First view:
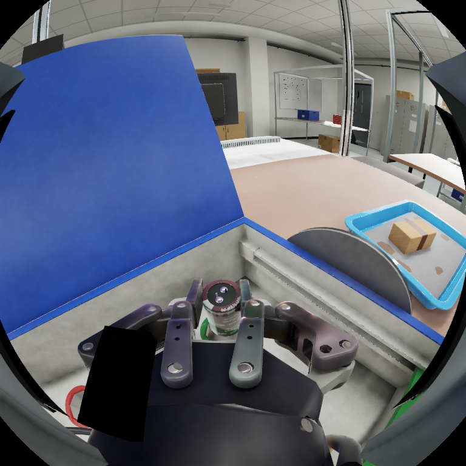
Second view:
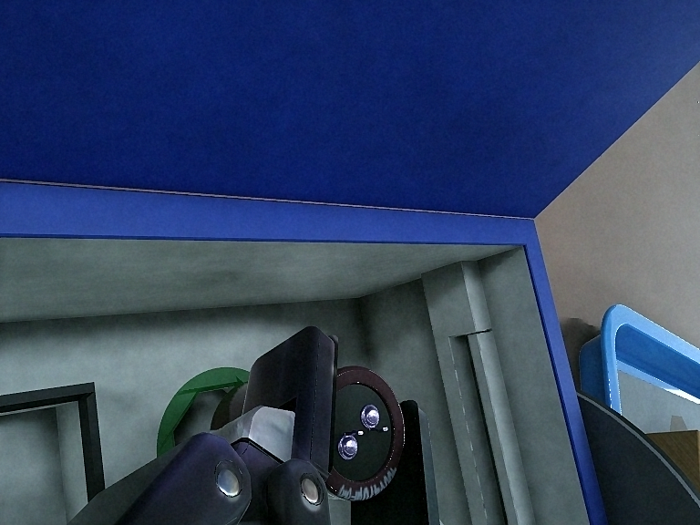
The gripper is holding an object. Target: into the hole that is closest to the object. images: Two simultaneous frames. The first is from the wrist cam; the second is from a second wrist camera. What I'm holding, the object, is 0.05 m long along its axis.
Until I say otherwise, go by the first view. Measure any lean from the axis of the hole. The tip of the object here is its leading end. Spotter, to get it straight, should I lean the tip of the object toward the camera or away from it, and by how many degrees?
Toward the camera, 2.2°
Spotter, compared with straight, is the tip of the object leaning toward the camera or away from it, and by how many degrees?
Away from the camera, 2.2°
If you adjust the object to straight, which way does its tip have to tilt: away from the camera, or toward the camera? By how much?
Toward the camera, 2.2 degrees
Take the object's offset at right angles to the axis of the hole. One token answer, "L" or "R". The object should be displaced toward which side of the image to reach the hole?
L
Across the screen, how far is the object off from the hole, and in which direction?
3.8 mm to the right
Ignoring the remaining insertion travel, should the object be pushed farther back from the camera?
No.
